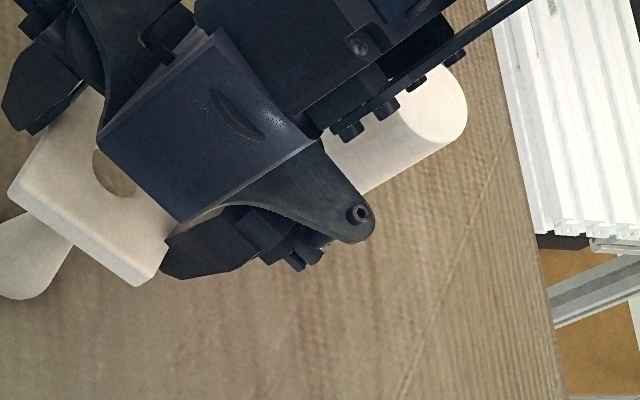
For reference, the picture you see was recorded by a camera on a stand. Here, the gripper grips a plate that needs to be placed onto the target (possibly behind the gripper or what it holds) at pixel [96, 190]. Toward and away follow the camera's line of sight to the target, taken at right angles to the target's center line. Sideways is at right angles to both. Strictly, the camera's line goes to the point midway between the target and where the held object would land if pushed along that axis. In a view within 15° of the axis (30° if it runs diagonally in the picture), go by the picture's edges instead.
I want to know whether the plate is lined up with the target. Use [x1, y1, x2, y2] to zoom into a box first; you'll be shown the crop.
[0, 0, 330, 330]
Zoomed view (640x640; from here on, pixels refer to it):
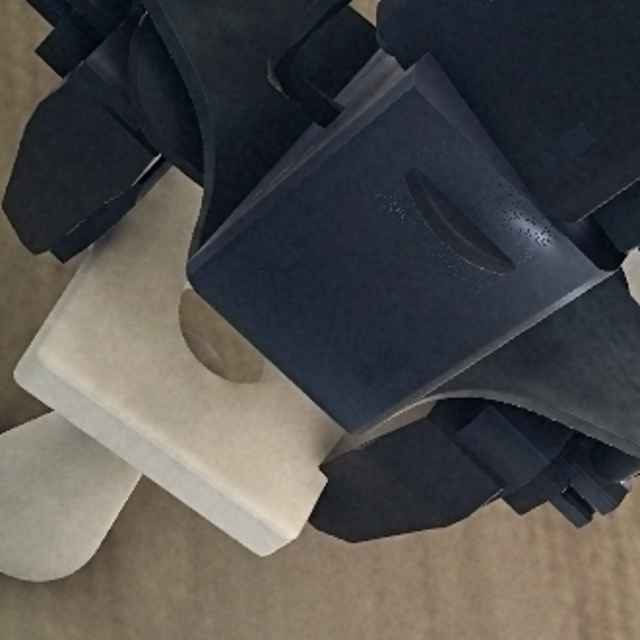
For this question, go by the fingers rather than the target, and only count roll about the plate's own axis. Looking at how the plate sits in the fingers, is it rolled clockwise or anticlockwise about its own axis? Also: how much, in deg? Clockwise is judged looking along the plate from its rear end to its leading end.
anticlockwise, 9°
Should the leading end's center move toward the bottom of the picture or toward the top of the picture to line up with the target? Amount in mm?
down, 0.2 mm
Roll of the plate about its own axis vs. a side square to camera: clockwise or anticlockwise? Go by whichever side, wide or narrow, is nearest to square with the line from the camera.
anticlockwise
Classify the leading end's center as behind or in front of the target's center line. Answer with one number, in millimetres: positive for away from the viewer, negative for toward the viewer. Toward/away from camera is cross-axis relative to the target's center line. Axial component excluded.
4.3
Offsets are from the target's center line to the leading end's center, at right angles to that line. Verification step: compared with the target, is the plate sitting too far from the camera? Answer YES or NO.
YES
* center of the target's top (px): [187, 370]
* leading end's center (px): [208, 350]
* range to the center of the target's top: 35.5 cm
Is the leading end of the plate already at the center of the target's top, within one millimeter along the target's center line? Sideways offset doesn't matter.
yes
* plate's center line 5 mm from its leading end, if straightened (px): [223, 337]
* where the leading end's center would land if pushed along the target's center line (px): [206, 352]
